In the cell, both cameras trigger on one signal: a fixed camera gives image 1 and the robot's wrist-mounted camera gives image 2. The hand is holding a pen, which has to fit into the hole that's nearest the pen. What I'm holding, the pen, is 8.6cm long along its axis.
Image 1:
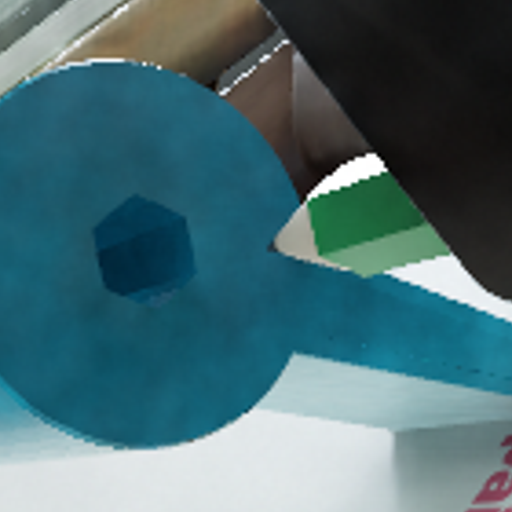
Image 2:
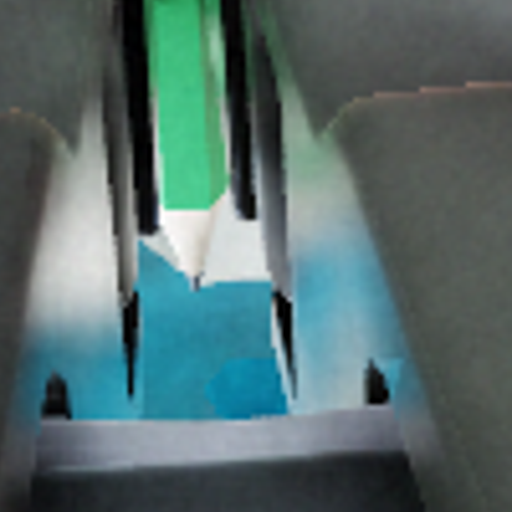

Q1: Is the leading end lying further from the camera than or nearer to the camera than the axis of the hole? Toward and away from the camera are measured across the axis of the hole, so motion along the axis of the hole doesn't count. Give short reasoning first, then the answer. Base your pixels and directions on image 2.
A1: Image 2: leading end at (195, 291), hole at (253, 390)
Image 1: leading end at (269, 248), hole at (146, 251)
Let g be the gap along the axis, d the offset away from image 2's camera, and s the offset to the right in image 2
s ≈ -4.5 mm
In image 2 it looks 8.4 mm out along the axis: 0.73 g + 0.68 d + 0.02 s = 8.4
In image 1 it looks 3.0 mm across the axis (down is positive): 0.94 d + 0.35 s = 3.0
Solving: g = 7.1 mm, d = 4.9 mm
=> Further
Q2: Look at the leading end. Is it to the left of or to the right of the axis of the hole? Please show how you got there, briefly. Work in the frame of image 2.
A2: Leading end at (195, 291), hole at (253, 390)
Gap along the axis ≈ 7.1 mm
Pushed straight in, it lands at (200, 353)
Its miss has a component of 49.7 px to the left
Scale that way ≈ 11.01 px/mm
Offset = 49.7 / 11.01 = 4.5 mm
=> Left
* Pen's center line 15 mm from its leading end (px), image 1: (382, 211)
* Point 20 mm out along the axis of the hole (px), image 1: (280, 200)
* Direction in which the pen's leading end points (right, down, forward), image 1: [-0.63, 0.12, 0.77]
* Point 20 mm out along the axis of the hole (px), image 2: (241, 202)
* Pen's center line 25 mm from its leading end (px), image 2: (178, 50)
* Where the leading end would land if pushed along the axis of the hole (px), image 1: (224, 263)
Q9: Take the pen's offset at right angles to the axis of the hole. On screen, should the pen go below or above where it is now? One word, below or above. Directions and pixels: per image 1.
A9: above
